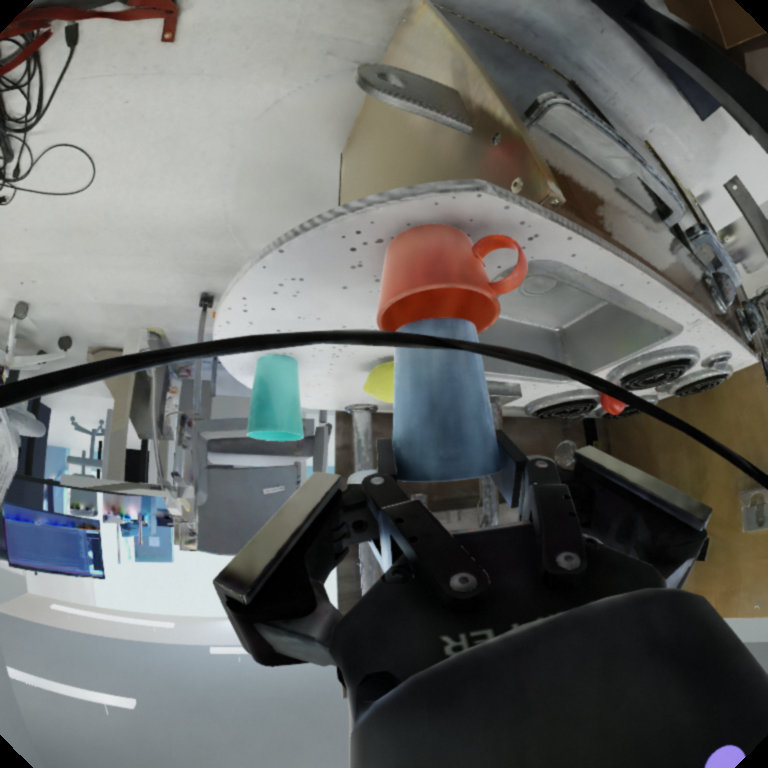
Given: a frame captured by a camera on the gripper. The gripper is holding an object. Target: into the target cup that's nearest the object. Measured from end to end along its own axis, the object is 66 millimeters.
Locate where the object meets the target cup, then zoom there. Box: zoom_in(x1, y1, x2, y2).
zoom_in(270, 200, 600, 530)
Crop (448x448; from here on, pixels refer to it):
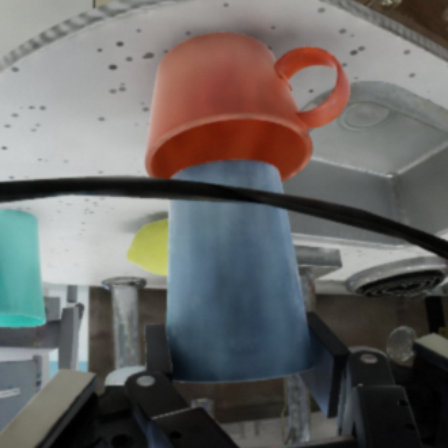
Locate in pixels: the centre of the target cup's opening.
(229, 162)
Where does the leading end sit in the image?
(223, 176)
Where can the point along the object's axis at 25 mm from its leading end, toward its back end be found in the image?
(230, 248)
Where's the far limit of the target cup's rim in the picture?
(233, 194)
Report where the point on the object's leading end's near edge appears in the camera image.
(220, 158)
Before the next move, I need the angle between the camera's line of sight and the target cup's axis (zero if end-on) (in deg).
63
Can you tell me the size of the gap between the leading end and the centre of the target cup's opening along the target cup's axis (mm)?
4.9
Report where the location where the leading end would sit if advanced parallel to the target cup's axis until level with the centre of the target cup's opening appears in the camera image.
(222, 163)
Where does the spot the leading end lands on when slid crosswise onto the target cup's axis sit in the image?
(231, 175)
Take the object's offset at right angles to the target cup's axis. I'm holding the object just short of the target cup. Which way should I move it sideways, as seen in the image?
Right.
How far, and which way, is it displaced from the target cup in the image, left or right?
2.6 mm left
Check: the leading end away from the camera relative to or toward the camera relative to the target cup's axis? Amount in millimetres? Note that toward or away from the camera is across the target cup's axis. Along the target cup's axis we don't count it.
0.1 mm away
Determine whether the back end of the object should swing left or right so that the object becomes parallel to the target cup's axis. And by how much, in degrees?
1 deg right
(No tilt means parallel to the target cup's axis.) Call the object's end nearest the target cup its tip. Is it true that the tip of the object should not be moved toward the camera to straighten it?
Yes
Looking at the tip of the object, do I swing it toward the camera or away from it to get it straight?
Away
